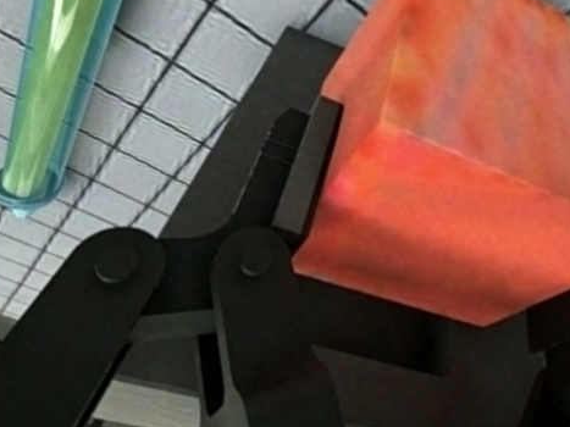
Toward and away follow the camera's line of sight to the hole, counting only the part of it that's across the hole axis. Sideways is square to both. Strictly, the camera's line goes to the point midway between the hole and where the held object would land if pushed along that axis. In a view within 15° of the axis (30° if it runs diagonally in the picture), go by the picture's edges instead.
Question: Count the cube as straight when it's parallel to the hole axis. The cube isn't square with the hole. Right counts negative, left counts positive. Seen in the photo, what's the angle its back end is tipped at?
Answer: -8°
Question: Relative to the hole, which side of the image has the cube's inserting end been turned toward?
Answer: Left
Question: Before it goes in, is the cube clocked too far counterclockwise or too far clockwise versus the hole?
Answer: counterclockwise
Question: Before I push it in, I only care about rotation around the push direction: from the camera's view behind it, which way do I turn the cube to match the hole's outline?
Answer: Clockwise
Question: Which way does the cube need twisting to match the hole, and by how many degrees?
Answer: Clockwise, 2°
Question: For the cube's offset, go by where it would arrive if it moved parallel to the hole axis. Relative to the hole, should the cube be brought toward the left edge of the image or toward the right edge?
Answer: It should be brought toward the left edge.
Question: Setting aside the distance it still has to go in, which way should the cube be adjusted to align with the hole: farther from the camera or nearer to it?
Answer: Nearer
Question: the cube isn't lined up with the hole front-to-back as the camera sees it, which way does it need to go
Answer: forward, toward the camera
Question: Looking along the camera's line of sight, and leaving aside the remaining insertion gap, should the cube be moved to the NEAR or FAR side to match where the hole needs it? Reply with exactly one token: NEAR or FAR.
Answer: NEAR
